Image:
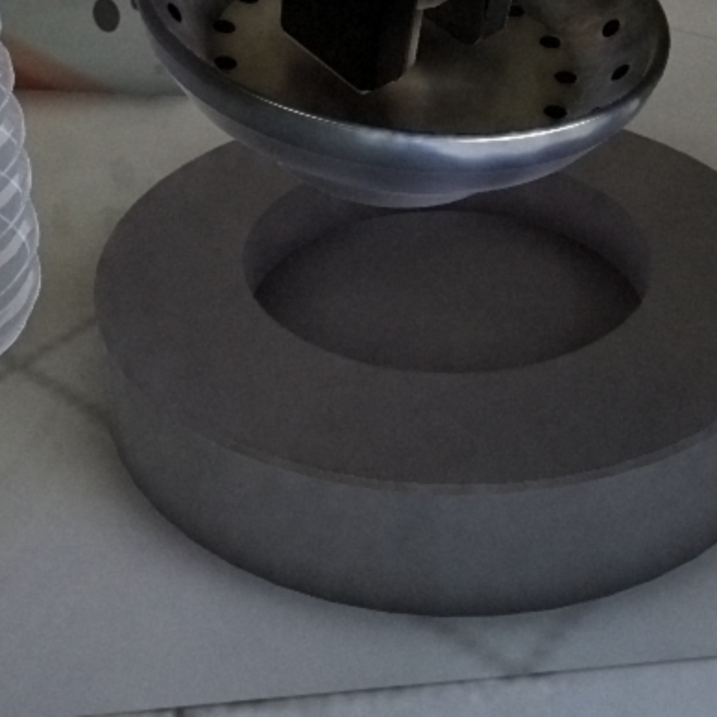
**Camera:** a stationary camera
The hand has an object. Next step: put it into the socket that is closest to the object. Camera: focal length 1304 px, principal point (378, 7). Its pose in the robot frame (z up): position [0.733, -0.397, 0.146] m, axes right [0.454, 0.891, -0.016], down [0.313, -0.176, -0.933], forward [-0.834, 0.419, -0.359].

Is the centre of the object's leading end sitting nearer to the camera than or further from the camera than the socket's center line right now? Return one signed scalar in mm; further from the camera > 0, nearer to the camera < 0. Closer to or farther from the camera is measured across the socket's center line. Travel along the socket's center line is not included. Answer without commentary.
-18

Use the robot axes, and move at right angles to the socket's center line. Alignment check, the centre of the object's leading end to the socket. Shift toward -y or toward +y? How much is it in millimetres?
18 mm +y

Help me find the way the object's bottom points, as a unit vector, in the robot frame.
[-0.19, -0.06, -0.98]

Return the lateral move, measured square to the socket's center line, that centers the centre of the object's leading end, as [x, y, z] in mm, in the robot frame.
[-10.8, 17.7, 0.0]

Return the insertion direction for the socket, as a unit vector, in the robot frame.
[0.00, 0.00, -1.00]

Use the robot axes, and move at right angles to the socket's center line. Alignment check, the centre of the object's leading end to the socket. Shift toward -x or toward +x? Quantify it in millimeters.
11 mm -x

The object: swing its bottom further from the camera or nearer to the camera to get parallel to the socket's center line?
Nearer

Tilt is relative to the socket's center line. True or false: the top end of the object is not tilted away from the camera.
True

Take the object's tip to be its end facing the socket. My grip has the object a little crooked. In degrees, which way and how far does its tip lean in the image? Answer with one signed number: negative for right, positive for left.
8°
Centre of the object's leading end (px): (382, 129)
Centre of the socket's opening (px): (446, 247)
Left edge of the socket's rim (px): (243, 247)
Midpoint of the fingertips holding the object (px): (389, 31)
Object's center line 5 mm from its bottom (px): (386, 103)
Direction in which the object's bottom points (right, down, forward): [-0.12, 0.86, 0.49]
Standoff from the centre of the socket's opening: 32 mm
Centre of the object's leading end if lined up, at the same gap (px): (446, 82)
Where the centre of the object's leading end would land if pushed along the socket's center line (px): (385, 304)
